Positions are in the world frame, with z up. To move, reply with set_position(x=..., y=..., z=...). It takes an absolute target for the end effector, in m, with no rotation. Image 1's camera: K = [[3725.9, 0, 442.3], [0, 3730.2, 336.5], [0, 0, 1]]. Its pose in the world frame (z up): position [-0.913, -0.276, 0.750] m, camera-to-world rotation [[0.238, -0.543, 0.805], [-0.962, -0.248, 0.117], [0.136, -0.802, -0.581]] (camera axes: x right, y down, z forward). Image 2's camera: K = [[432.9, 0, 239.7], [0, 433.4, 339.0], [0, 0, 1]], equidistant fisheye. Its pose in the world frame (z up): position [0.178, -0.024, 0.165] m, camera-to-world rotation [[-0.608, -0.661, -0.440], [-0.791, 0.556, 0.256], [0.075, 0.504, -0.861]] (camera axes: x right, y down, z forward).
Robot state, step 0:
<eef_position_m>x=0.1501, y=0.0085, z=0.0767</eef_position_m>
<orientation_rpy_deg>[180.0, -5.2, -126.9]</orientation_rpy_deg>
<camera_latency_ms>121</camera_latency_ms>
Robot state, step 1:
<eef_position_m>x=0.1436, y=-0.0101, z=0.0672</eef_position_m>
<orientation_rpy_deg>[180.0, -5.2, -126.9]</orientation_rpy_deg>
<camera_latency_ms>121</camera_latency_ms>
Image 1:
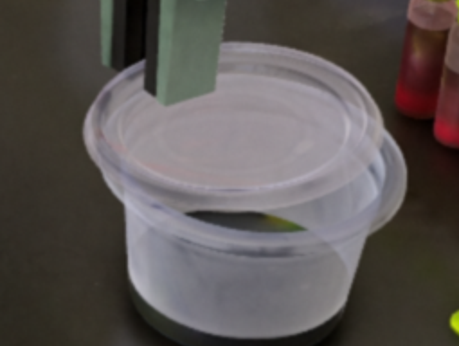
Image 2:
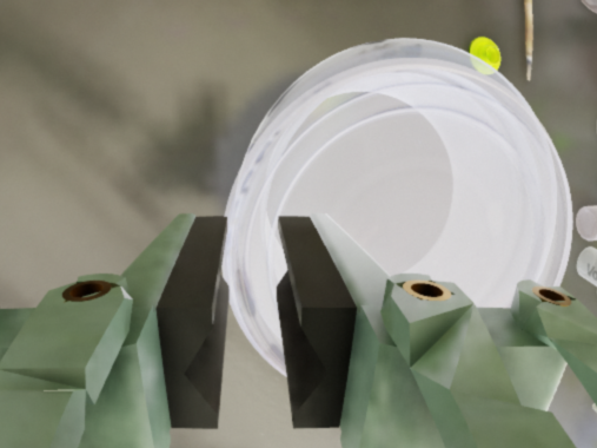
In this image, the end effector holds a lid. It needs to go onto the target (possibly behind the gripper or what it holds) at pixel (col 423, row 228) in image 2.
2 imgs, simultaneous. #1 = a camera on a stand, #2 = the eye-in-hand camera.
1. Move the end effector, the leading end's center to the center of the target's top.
set_position(x=0.1445, y=-0.0178, z=0.0588)
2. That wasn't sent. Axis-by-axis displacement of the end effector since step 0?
x=-0.0065, y=-0.0186, z=-0.0095
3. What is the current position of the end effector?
x=0.1436, y=-0.0101, z=0.0672
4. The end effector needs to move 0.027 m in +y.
set_position(x=0.1436, y=0.0169, z=0.0672)
